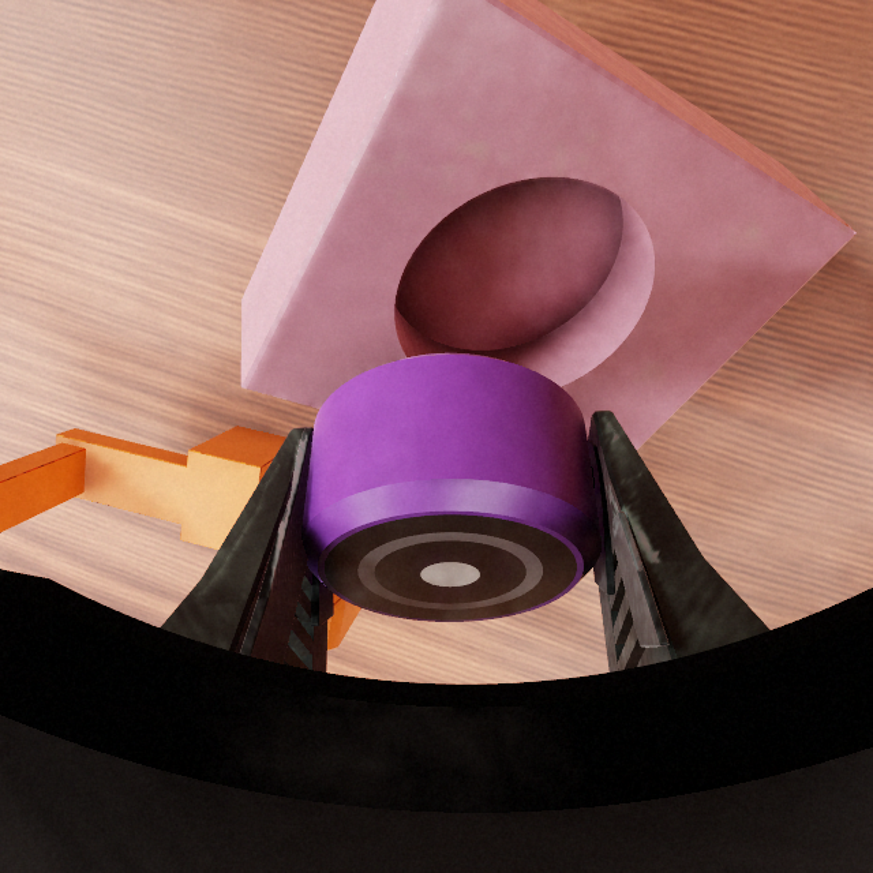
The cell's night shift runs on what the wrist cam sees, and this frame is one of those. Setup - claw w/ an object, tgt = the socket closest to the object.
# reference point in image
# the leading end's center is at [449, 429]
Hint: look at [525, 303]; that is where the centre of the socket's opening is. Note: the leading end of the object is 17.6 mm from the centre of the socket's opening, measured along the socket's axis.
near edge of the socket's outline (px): [494, 187]
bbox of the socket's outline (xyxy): [394, 178, 654, 400]
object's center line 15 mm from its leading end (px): [449, 505]
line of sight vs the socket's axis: 40 deg
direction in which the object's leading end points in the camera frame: [0.00, -0.82, 0.57]
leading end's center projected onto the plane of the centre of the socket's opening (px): [431, 364]
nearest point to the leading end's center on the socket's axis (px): [553, 366]
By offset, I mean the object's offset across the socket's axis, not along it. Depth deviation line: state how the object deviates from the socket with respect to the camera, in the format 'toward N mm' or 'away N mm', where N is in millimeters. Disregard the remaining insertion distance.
away 6.1 mm
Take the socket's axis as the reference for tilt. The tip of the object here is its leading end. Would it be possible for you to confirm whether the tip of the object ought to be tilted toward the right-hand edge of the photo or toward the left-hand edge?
It ought to be tilted toward the left-hand edge.
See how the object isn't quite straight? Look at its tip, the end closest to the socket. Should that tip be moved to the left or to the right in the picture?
Left
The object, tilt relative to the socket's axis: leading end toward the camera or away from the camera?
toward
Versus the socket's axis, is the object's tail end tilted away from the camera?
yes
